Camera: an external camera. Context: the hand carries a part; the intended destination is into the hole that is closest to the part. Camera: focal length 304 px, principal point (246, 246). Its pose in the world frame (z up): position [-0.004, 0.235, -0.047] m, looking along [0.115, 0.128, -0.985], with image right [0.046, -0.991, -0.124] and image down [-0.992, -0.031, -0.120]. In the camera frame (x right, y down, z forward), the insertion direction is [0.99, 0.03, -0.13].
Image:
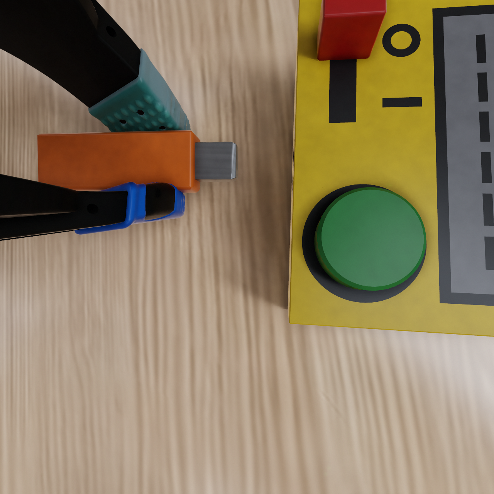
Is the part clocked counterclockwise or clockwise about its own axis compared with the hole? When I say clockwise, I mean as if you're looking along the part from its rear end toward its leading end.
clockwise
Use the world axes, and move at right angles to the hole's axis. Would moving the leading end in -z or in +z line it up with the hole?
-z
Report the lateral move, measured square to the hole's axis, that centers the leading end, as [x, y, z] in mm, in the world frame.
[0.3, 0.0, -4.5]
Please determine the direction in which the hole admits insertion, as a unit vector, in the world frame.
[0.00, -1.00, 0.00]
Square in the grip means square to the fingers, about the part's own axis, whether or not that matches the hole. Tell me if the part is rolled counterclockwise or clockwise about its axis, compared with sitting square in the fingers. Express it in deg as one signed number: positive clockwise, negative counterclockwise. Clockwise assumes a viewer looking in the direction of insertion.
+11
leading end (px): (237, 162)
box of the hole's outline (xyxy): [292, 140, 294, 189]
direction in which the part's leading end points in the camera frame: [0.99, 0.02, -0.12]
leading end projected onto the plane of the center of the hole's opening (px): (293, 161)
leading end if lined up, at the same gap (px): (239, 166)
